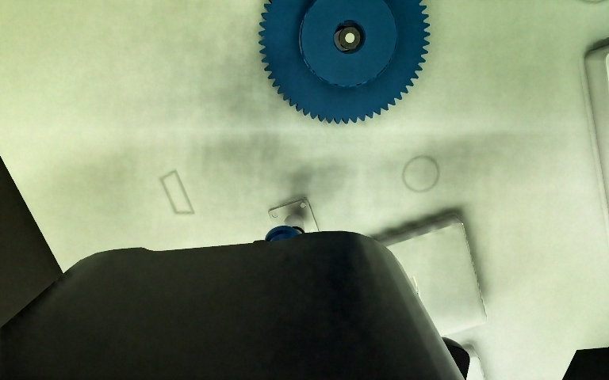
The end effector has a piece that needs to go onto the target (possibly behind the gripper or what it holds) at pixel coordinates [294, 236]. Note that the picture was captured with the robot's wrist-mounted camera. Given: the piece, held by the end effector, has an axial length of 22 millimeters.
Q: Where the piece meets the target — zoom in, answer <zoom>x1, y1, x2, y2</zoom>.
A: <zoom>240, 190, 340, 290</zoom>
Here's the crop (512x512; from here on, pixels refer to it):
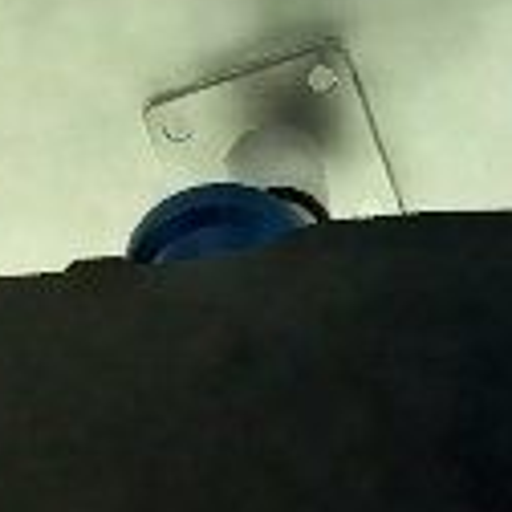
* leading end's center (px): [222, 267]
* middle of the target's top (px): [280, 240]
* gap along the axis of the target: 5 mm
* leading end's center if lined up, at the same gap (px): [281, 264]
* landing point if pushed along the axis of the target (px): [222, 243]
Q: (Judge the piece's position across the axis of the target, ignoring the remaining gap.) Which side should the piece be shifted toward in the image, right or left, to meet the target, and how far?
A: Right, 4 mm
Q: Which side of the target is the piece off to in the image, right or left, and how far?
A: Left, 4 mm
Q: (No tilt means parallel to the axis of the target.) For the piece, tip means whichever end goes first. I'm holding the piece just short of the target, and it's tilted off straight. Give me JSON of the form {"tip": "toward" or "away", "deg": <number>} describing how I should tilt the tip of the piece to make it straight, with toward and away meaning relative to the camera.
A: {"tip": "away", "deg": 7}
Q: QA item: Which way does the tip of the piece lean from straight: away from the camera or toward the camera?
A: The tip leans 7° toward the camera.
